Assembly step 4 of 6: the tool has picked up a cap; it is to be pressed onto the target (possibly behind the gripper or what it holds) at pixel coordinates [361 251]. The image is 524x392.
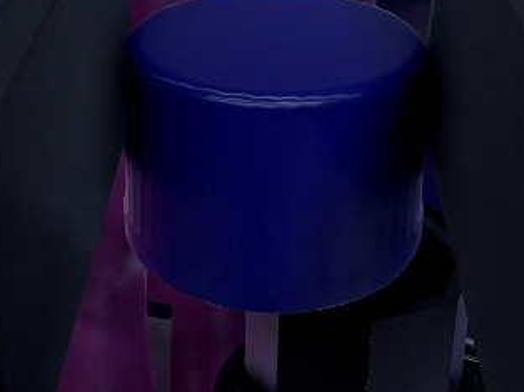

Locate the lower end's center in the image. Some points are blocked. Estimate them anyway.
(272, 215)
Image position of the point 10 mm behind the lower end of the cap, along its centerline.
(274, 123)
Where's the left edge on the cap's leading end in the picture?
(129, 206)
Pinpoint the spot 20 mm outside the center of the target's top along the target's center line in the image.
(373, 66)
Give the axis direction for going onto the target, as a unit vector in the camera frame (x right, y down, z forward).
[-0.02, 0.96, 0.28]
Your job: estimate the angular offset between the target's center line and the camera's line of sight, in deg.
59.6
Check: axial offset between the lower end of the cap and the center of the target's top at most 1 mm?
no
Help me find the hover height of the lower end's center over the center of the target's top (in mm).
5
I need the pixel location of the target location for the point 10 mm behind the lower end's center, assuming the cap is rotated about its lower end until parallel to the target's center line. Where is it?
(275, 119)
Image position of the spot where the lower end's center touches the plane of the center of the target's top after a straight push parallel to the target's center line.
(271, 264)
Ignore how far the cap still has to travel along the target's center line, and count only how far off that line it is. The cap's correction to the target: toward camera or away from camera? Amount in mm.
Away from camera, 4 mm.
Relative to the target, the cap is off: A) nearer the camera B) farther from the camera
A
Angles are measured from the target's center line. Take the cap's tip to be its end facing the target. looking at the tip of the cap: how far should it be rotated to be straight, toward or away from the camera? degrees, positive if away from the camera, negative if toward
-5.5°
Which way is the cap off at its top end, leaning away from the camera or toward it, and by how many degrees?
Toward the camera, 5.5°
